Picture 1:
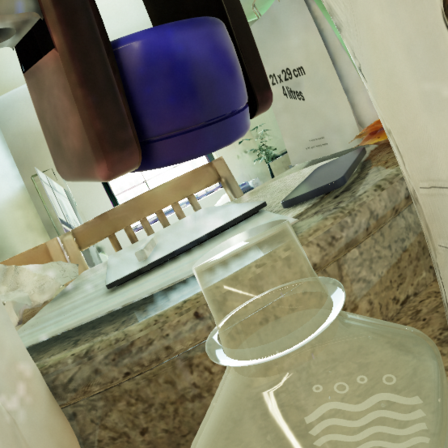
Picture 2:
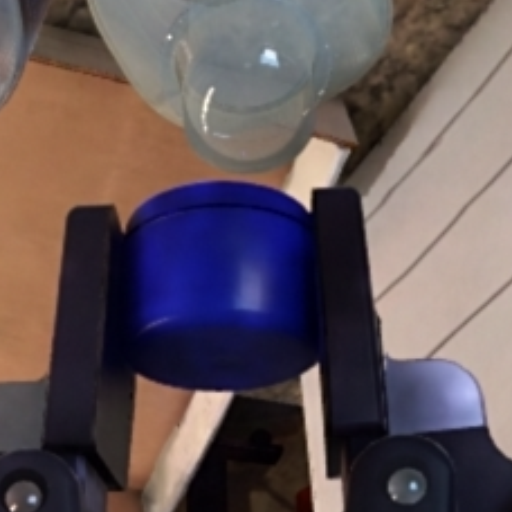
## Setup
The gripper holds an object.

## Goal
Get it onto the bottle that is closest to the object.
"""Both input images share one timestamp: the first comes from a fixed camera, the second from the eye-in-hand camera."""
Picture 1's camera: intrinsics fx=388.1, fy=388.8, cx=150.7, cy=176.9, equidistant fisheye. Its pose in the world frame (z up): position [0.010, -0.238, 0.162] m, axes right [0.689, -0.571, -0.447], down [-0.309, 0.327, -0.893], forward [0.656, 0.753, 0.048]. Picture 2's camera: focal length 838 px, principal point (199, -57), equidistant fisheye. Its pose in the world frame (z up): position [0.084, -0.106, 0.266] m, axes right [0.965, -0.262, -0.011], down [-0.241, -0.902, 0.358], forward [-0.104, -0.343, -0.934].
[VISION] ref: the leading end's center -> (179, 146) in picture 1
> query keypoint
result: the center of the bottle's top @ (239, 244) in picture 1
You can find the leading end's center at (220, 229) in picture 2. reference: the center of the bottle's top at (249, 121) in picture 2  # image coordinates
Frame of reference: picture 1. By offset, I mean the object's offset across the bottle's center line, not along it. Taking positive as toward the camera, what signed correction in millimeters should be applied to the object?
-6.4 mm
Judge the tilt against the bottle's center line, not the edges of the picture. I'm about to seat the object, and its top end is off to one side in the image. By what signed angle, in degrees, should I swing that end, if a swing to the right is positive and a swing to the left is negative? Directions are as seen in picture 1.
-11°
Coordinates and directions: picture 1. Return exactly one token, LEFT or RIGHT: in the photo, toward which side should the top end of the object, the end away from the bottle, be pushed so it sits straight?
LEFT
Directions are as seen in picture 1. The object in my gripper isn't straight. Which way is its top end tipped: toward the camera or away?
Toward the camera.
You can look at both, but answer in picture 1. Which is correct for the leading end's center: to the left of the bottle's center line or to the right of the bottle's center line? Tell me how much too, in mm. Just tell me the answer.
left, 2.1 mm
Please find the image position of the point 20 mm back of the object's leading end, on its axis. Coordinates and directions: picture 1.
(148, 45)
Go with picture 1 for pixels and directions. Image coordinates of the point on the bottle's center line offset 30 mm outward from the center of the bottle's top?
(175, 116)
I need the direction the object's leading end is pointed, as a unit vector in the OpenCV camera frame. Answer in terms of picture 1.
[0.29, 0.92, 0.25]
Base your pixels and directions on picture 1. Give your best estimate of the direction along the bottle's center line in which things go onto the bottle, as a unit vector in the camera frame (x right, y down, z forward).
[0.45, 0.89, -0.05]
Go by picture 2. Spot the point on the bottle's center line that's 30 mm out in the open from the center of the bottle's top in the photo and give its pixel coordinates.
(258, 235)
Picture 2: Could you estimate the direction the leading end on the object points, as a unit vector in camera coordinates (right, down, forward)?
[0.00, -0.65, 0.76]
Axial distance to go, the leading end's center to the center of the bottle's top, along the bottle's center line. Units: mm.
23.5 mm
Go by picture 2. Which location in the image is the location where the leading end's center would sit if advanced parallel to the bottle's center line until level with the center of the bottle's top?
(219, 142)
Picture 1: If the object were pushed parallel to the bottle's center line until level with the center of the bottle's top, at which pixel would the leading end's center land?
(233, 255)
